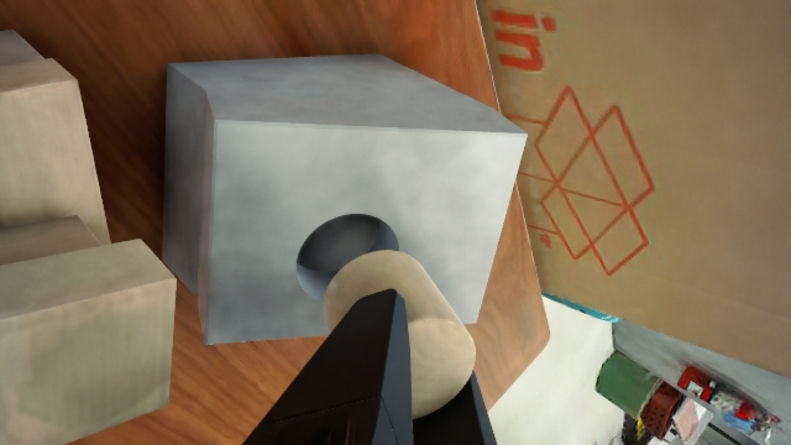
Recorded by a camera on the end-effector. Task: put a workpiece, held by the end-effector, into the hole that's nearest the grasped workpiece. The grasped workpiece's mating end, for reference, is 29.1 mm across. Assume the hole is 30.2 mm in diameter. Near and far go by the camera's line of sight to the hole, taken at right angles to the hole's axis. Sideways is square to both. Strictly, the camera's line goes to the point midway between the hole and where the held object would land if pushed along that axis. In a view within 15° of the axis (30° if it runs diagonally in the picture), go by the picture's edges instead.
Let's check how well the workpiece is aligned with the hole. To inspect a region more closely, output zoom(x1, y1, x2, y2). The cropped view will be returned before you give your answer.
zoom(260, 170, 490, 400)
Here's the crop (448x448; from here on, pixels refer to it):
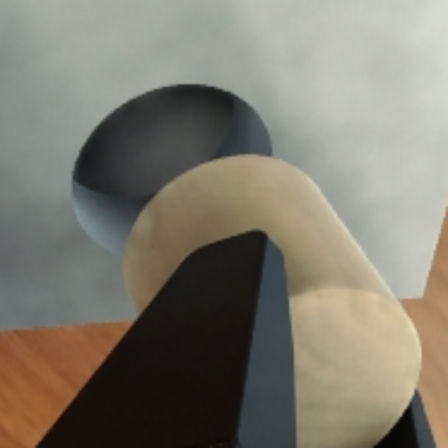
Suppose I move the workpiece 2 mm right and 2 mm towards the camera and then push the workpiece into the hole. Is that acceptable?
No. That move goes the wrong way. Move the workpiece 2 mm left and 2 mm towards the camera. Then guide it straight in.
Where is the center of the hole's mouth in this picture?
(174, 176)
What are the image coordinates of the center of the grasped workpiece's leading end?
(227, 246)
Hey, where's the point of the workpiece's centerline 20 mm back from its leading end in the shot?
(279, 338)
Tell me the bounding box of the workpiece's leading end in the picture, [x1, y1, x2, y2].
[122, 152, 326, 333]
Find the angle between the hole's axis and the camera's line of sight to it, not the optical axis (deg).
36.2
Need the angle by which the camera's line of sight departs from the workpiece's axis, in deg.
40.0
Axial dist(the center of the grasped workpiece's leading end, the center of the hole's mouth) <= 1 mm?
No
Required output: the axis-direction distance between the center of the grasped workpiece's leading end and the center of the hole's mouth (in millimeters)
18
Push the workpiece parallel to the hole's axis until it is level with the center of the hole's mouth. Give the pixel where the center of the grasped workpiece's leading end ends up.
(189, 177)
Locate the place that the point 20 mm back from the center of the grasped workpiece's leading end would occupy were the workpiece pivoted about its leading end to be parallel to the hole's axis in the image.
(278, 339)
